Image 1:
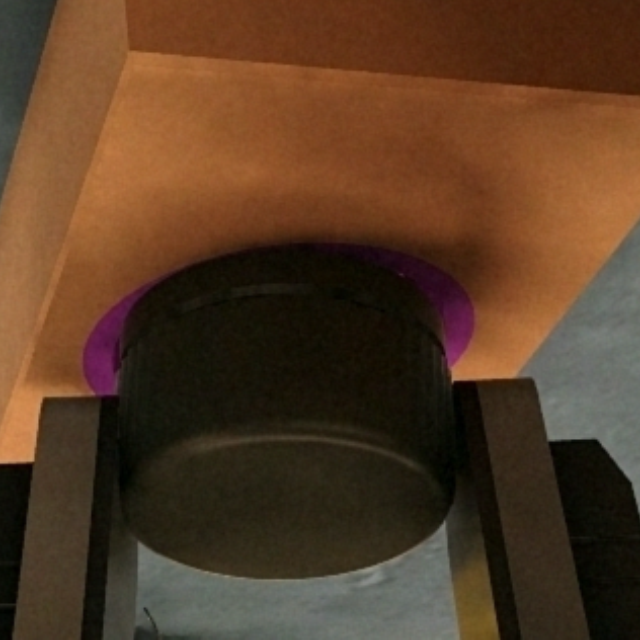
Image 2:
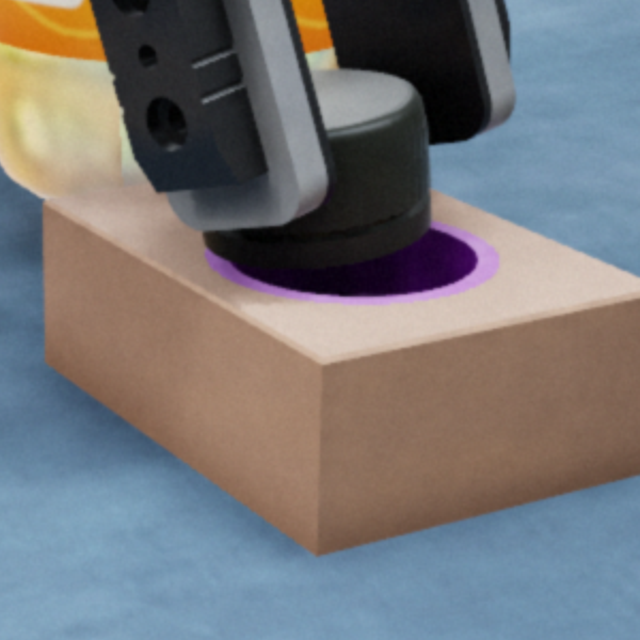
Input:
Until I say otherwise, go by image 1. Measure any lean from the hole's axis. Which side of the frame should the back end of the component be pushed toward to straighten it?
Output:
Right
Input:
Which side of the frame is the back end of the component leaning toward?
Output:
Left
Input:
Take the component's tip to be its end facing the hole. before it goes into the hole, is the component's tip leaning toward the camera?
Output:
no
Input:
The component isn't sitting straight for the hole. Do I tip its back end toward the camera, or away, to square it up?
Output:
Away
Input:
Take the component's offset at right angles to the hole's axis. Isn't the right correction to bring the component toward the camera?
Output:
No
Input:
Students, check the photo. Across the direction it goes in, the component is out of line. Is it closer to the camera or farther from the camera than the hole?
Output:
Closer
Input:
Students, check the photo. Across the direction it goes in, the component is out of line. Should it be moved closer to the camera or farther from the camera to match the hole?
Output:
Farther
